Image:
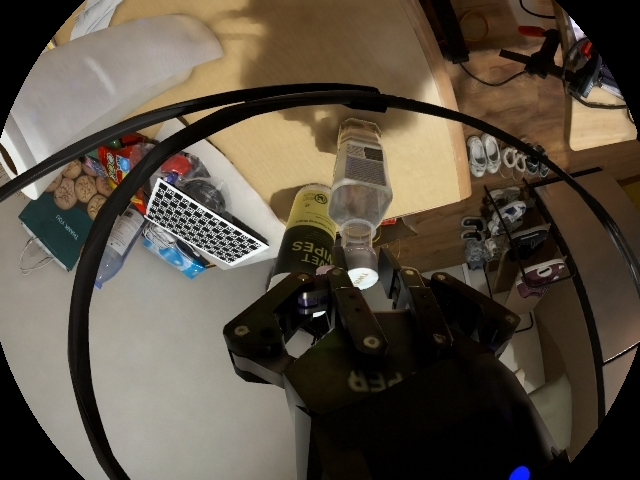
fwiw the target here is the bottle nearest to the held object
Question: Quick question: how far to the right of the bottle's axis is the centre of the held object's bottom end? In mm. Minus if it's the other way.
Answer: 0.0

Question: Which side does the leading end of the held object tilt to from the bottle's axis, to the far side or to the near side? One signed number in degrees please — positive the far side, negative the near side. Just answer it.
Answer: +4.9

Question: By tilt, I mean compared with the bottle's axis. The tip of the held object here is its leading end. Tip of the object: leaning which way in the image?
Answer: Left

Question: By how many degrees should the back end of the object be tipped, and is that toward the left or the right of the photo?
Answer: 8.7°, toward the left.
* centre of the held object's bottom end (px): (356, 257)
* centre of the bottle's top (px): (356, 250)
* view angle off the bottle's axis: 53.0°
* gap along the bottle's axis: 7.7 mm
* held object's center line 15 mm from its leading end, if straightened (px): (355, 273)
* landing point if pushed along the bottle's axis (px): (356, 250)
